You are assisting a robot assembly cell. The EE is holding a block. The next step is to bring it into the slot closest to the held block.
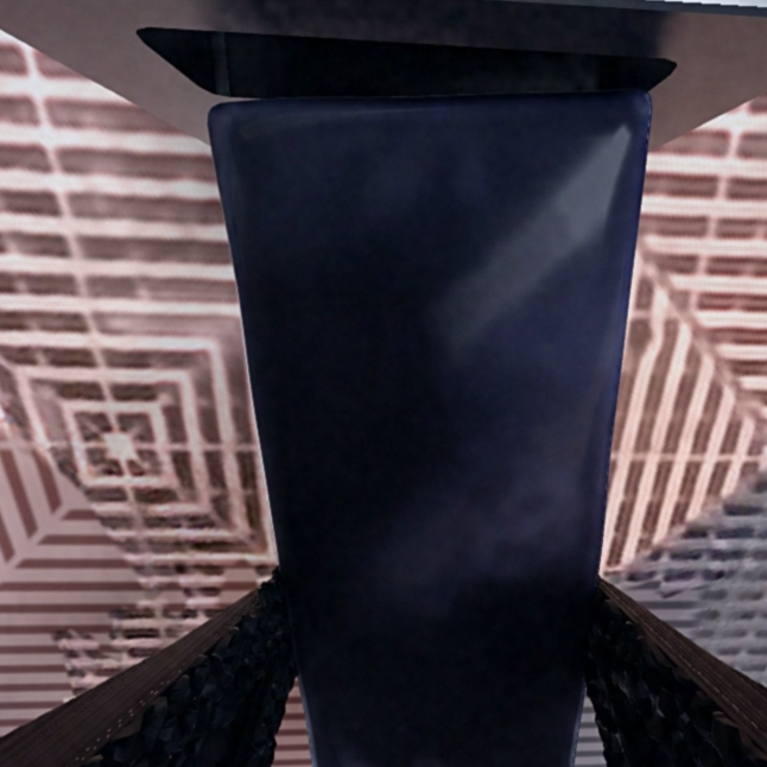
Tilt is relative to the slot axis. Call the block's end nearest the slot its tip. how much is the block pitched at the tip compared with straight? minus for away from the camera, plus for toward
-2.5°
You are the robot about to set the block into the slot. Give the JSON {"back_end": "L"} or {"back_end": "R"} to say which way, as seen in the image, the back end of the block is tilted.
{"back_end": "R"}
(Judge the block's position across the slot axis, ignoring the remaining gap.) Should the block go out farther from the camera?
No
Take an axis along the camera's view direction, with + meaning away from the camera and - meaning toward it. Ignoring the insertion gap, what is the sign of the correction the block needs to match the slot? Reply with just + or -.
-
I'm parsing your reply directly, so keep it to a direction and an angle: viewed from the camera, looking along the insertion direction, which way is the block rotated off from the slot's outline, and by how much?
counterclockwise 1.9°
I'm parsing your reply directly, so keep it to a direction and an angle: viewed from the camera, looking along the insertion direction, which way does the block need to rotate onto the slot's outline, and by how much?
clockwise 1.9°
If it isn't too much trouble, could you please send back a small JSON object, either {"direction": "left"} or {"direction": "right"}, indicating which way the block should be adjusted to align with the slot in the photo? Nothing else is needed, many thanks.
{"direction": "left"}
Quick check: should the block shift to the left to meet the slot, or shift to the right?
It should shift to the left.
